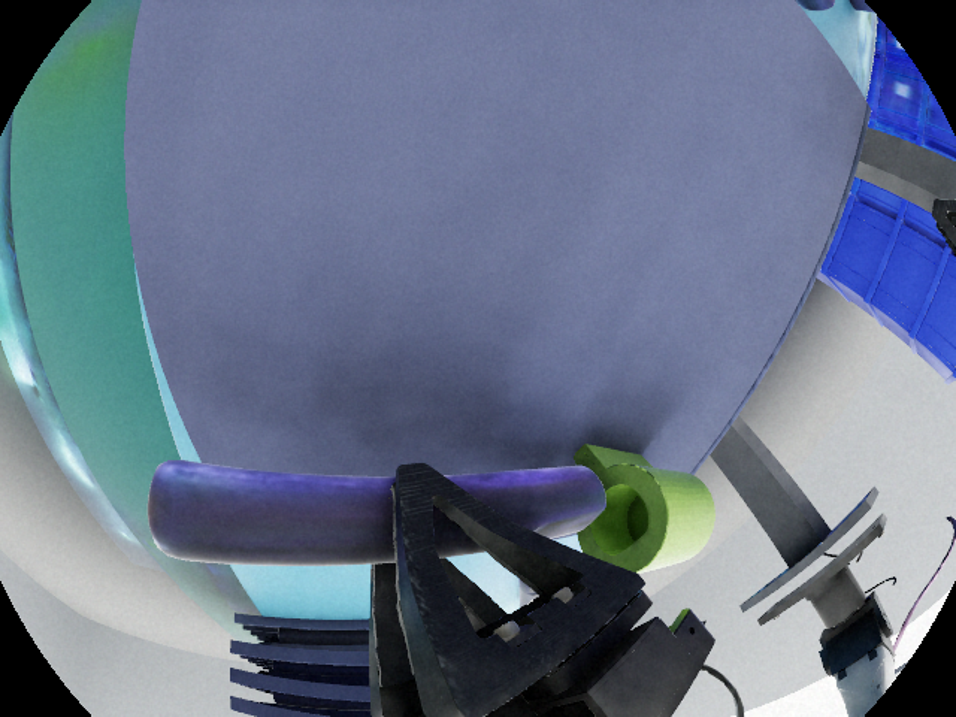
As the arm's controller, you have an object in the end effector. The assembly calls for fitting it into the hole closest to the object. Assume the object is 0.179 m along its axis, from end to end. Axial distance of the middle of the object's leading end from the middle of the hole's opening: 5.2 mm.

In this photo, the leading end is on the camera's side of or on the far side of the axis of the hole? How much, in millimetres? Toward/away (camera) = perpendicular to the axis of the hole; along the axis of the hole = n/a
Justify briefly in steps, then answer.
Leading end at (581, 498), hole at (617, 520)
Gap along the axis ≈ 5.2 mm
Pushed straight in, it lands at (587, 498)
Its miss has a component of 31.3 px away from the camera
Scale that way ≈ 1.57 px/mm
Offset = 31.3 / 1.57 = 19.9 mm
=> 19.9 mm to the far side
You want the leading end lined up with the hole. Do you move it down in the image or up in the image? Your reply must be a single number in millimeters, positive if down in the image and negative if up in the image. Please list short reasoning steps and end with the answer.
Leading end at (581, 498), hole at (617, 520)
Gap along the axis ≈ 5.2 mm
Pushed straight in, it lands at (587, 498)
Its miss has a component of 21.2 px up in the image
Scale that way ≈ 2.0 px/mm
Offset = 21.2 / 2.0 = 10.6 mm
=> 10.6
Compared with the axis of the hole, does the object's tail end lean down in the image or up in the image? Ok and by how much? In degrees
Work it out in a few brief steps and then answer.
Leading end at (581, 498)
50 mm back along its center line: (500, 511)
If it were straight, that would be at (500, 491)
The difference has a component of 19.5 px down in the image
At about 2.34 px/mm, that's 19.5 / 2.34 = 8.3 mm
Its tail end leans asin(8.3 / 50) = 10° that way, so its leading end points up in the image
=> 10° down
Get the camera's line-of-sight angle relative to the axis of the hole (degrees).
36
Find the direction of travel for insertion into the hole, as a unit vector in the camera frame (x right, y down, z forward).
[0.84, 0.29, 0.46]
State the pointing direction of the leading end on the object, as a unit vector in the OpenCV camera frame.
[0.85, 0.13, 0.51]
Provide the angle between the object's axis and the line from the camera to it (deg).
43
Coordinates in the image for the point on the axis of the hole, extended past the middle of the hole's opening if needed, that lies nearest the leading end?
(611, 520)
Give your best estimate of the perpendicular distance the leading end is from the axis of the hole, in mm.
22.6
